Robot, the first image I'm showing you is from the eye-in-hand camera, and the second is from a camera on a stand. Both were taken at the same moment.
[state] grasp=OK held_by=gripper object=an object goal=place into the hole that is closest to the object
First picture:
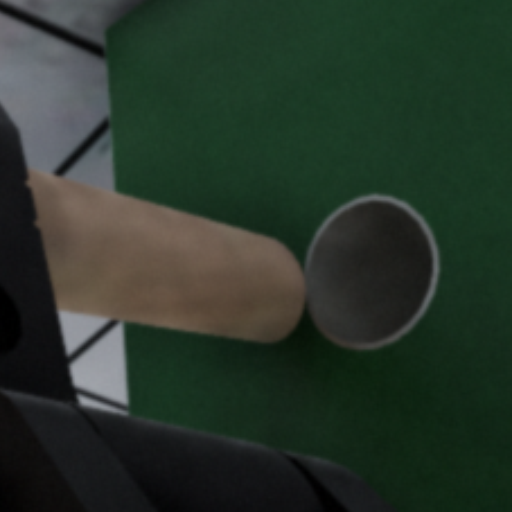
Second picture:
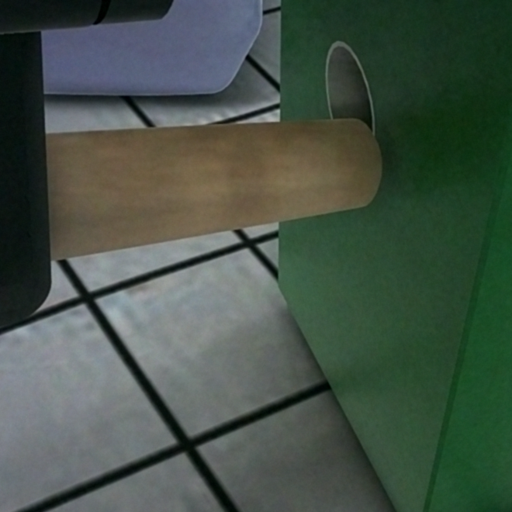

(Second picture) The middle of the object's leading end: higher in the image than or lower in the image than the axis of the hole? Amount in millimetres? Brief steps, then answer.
Leading end at [362, 162], hole at [349, 106]
Gap along the axis ≈ 2.8 mm
Pushed straight in, it lands at [380, 158]
Its miss has a component of 57.7 px toward the bottom of the picture
Scale that way ≈ 7.1 px/mm
Offset = 57.7 / 7.1 = 8.1 mm
=> Lower, 8.1 mm

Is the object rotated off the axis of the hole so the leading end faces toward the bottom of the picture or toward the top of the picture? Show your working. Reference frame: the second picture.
Leading end at [362, 162]
30 mm back along its center line: [161, 186]
If it were straight, that would be at [152, 209]
The difference has a component of 21.3 px toward the top of the picture
At about 8.03 px/mm, that's 21.3 / 8.03 = 2.7 mm
Its rear end leans asin(2.7 / 30) = 5° that way, so its leading end points toward the bottom of the picture
=> Down

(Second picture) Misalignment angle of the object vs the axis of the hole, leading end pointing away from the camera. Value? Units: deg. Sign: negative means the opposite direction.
12

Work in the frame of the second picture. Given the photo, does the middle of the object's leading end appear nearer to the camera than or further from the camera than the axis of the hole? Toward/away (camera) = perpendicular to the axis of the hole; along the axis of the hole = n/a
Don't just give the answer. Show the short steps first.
The second picture: leading end at [362, 162], hole at [349, 106]
The first picture: leading end at [271, 290], hole at [366, 269]
Let g be the gap along the axis, d the offset away from the second picture's camera, and s the offset downward in the second picture
s ≈ 8.1 mm
In the second picture it looks -0.3 mm out along the axis: 0.94 g + 0.35 d - 0.01 s = -0.3
In the first picture it looks 8.1 mm across the axis (down is positive): -1.0 d + 0.01 s = 8.1
Solving: g = 2.8 mm, d = -8.0 mm
=> Nearer

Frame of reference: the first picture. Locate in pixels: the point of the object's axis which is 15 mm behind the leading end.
[177, 268]

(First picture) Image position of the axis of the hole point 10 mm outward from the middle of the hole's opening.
[306, 233]

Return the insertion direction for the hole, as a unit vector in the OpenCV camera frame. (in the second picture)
[0.89, -0.28, 0.37]

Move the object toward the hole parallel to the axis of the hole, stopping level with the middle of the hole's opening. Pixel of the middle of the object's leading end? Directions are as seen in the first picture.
[287, 299]

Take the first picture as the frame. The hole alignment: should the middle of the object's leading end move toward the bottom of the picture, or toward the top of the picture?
Up

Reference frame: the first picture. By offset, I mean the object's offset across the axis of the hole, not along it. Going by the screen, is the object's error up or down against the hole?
The error is down on the screen.
